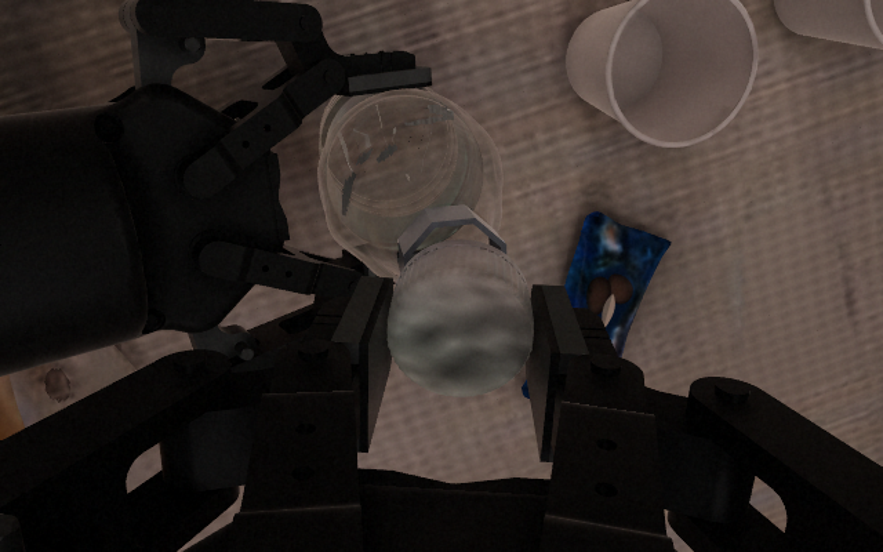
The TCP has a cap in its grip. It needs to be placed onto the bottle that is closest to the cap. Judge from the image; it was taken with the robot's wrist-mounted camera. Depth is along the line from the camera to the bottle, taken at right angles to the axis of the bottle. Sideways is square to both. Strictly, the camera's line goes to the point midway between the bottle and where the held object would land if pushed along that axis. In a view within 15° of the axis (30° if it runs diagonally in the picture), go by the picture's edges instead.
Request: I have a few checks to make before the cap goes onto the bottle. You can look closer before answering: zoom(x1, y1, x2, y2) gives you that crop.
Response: zoom(360, 150, 600, 390)
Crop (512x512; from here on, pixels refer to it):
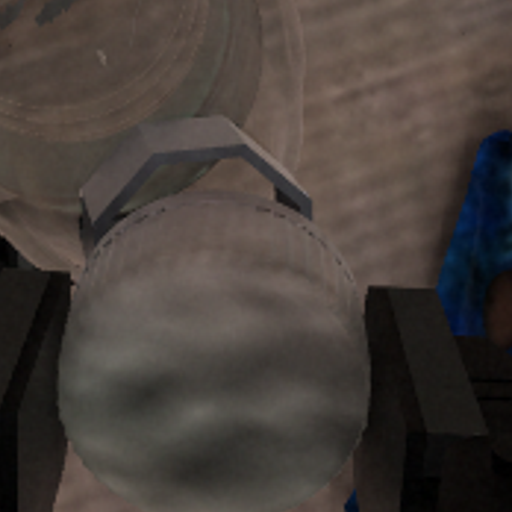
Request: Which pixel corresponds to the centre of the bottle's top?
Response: (205, 254)
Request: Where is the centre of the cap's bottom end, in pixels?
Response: (216, 322)
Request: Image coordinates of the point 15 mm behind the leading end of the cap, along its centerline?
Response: (212, 392)
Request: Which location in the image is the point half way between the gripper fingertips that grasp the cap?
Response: (212, 389)
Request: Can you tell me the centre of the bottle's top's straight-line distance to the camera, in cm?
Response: 16.8 cm
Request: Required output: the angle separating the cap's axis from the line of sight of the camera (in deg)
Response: 28°
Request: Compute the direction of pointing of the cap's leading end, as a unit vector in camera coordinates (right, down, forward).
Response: [0.05, -0.43, 0.90]
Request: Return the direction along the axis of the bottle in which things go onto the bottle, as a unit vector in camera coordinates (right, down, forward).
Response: [-0.15, -0.33, 0.93]
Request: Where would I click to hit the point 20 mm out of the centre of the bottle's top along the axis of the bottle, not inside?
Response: (240, 320)
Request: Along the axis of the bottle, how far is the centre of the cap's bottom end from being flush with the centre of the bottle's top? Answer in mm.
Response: 4.8 mm
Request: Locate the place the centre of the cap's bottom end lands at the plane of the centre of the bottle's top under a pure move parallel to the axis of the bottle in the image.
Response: (208, 306)
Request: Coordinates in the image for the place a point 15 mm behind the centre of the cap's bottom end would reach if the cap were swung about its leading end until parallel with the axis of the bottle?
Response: (243, 376)
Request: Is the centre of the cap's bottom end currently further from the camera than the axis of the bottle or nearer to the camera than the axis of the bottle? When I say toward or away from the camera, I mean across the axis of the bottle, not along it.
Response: Further
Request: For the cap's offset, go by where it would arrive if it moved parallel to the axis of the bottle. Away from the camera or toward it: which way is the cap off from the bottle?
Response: away
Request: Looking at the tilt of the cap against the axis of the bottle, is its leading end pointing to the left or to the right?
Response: Right
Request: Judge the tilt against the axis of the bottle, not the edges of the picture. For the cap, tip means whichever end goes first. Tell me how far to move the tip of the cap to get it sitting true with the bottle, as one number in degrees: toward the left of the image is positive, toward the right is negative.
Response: 13°
